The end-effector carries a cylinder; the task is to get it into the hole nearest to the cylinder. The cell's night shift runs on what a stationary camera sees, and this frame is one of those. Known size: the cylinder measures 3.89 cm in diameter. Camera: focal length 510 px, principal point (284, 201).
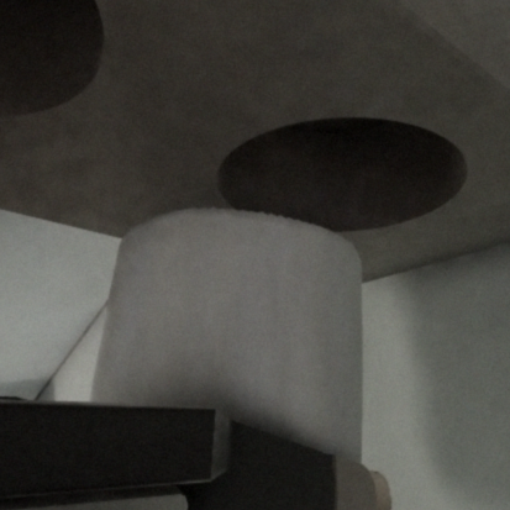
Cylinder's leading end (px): (244, 246)
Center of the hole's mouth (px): (340, 187)
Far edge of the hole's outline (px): (331, 232)
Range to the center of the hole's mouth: 8.2 cm
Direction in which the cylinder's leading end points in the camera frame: [0.06, -0.92, 0.38]
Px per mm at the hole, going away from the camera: 2.8
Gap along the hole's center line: 7.9 mm
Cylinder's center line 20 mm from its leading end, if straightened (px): (240, 374)
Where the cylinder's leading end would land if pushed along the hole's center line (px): (245, 202)

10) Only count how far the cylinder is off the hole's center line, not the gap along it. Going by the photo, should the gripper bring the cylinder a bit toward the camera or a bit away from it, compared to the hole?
A bit toward the camera, 5.5 mm.

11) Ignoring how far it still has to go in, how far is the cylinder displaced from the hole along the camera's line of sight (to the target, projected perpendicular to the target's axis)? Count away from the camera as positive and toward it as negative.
+5.5 mm

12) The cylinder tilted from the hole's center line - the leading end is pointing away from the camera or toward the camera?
Toward

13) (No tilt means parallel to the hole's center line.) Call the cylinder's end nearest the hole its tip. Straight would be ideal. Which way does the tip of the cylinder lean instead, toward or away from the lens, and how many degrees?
Toward the lens, 2°

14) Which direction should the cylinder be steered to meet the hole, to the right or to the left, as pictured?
It should be steered to the right.
